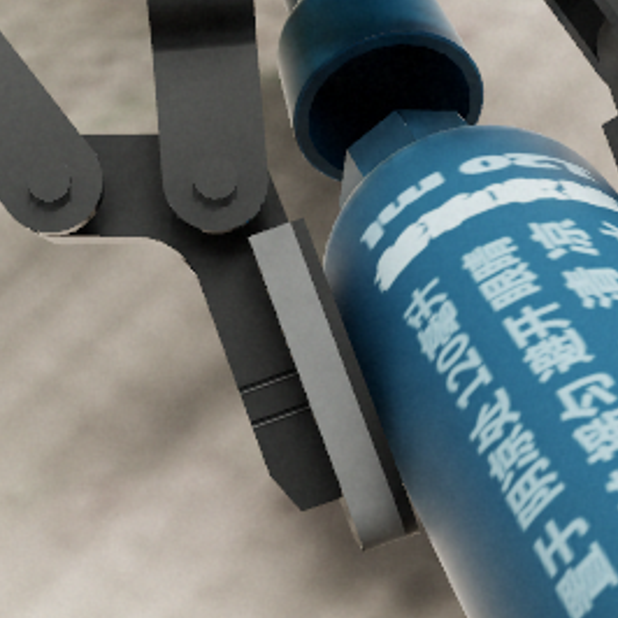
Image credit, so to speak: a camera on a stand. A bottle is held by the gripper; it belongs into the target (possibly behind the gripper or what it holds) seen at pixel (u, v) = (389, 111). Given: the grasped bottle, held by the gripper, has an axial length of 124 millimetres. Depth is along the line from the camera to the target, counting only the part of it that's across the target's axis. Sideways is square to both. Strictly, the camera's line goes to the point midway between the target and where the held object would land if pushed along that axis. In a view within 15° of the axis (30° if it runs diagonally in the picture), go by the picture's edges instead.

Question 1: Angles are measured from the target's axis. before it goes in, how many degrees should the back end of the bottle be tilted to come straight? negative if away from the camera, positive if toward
-13°
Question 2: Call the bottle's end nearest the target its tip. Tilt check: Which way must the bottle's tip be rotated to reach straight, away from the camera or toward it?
The tip must be rotated 13° toward the camera.
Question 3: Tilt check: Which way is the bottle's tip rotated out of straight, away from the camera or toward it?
The tip is rotated 13° away from the camera.
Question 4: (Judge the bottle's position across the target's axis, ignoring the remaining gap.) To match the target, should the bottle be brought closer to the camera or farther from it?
Closer
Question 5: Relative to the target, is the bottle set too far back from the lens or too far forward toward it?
Too far back from the lens, 2.3 mm.
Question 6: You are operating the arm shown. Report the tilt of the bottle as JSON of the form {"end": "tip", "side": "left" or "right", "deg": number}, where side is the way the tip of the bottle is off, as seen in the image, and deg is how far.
{"end": "tip", "side": "left", "deg": 5}
